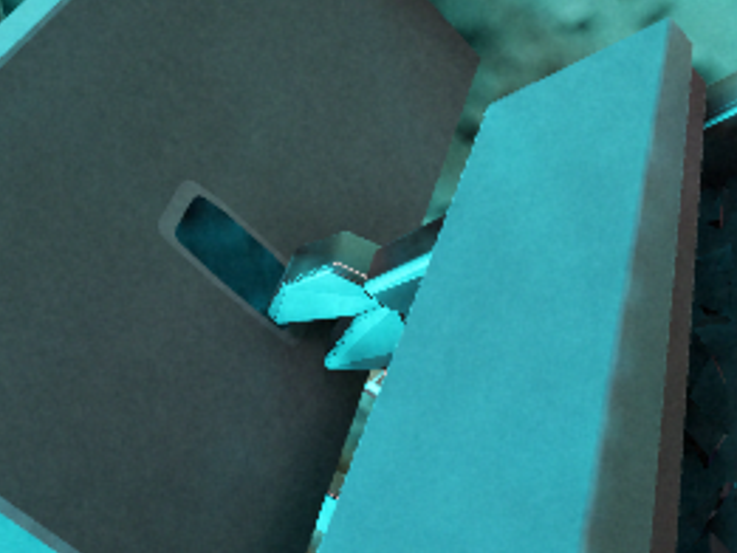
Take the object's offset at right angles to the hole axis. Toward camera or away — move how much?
3.3 mm toward the camera.

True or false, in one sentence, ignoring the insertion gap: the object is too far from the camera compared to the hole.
True, it is too far from the camera.

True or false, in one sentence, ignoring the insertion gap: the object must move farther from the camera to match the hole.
False, it must not move farther from the camera.

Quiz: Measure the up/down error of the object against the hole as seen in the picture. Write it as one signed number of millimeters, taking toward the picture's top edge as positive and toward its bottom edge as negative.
-8.5 mm

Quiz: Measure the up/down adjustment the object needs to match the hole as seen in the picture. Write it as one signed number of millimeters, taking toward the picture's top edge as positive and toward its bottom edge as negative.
+8.5 mm

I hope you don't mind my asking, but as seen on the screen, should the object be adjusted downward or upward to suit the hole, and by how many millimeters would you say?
Upward, 8.5 mm
